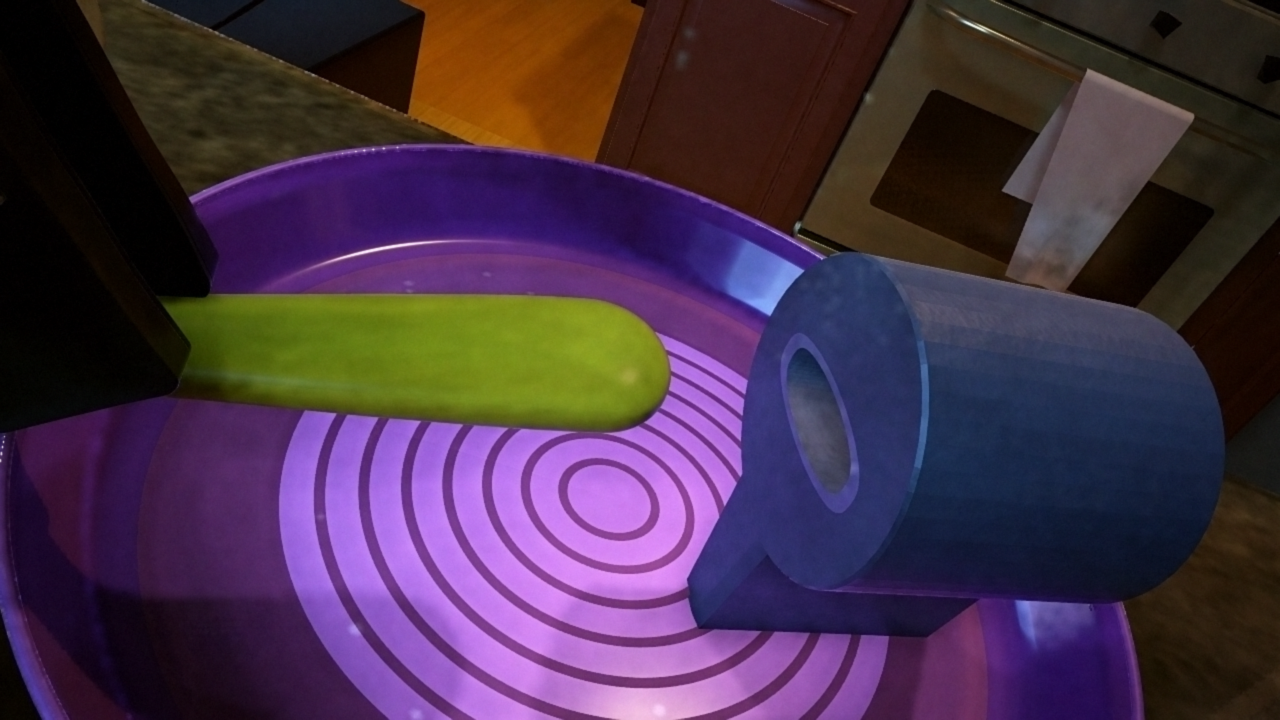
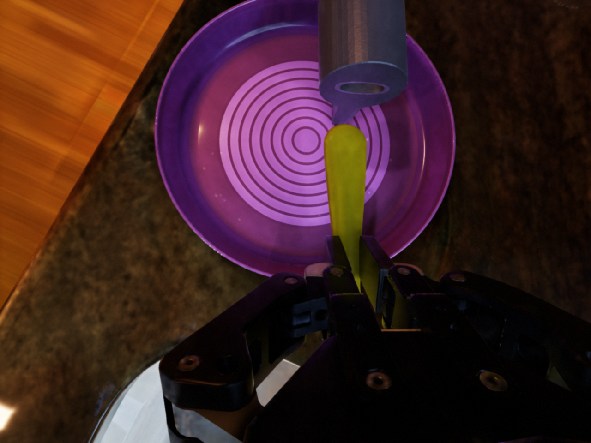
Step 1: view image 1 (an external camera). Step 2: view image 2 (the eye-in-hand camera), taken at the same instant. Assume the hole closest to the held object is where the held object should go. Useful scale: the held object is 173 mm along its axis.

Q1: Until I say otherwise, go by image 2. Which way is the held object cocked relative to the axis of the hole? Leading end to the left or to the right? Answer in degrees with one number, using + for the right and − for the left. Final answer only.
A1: +0.6
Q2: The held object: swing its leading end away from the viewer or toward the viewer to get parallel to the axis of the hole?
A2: away
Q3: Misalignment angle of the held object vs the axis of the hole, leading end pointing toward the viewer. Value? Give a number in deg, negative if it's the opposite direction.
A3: +5.6
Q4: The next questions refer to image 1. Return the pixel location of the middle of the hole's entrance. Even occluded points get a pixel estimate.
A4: (816, 417)
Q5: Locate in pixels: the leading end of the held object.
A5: (668, 365)
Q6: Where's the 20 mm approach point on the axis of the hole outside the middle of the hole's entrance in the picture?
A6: (683, 400)
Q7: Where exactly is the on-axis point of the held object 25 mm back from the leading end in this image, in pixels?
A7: (488, 356)
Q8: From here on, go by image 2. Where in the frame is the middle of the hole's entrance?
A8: (362, 88)
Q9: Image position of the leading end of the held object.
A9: (344, 124)
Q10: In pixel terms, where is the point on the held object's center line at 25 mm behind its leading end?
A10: (345, 171)
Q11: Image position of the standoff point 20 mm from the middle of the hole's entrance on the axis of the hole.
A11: (363, 124)
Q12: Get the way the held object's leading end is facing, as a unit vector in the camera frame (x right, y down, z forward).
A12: [-0.01, -1.00, 0.02]
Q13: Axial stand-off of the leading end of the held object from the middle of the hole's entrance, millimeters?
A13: 19.5 mm
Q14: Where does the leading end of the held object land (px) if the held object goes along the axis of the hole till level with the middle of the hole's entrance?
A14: (344, 89)
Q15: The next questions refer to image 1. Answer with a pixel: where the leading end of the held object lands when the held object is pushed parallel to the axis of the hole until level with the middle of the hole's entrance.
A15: (790, 382)
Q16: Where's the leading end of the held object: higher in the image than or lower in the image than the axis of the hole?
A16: higher
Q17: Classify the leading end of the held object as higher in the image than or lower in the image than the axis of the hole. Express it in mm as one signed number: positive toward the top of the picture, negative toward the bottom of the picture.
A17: +4.4
